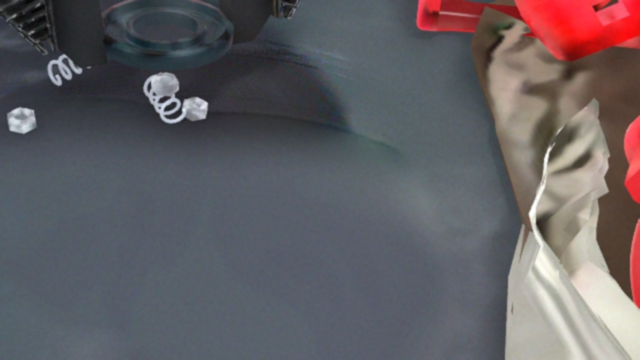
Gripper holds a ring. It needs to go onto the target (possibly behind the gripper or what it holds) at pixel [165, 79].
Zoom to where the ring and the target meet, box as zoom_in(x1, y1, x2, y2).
zoom_in(30, 0, 230, 200)
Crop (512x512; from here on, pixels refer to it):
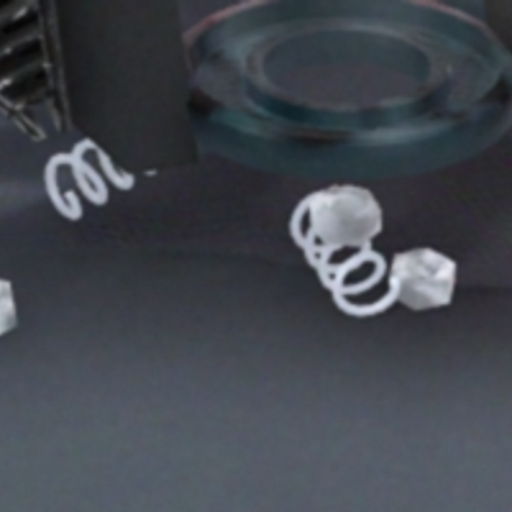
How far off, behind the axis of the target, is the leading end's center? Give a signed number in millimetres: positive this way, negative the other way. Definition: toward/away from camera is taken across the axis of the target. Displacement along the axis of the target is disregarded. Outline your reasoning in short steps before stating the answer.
Leading end at (348, 98), target at (346, 203)
Gap along the axis ≈ 17.9 mm
Pushed straight on, it lands at (349, 200)
Its miss has a component of 2.9 px away from the viewer
Scale that way ≈ 4.25 px/mm
Offset = 2.9 / 4.25 = 0.7 mm
So: 0.7
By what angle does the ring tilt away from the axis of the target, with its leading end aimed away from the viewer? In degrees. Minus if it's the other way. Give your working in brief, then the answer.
If it were straight, the ring would be seen about 55° from end-on
It's seen about 64° from end-on
Its top leans 64 - 55 = 9° away from the viewer, so its leading end points toward the viewer
So: -9
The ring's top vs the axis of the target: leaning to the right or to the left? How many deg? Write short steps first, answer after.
Leading end at (348, 98)
10 mm back along its center line: (345, 31)
If it were straight, that would be at (347, 37)
The difference has a component of 1.9 px to the left
At about 7.51 px/mm, that's 1.9 / 7.51 = 0.3 mm
Its top leans asin(0.3 / 10) = 2° that way, so its leading end points to the right
So: 2° left
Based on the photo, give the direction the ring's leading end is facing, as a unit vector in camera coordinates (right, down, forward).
[-0.09, 0.79, 0.60]
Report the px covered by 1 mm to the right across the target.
7.0
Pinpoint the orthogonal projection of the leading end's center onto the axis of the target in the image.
(345, 101)
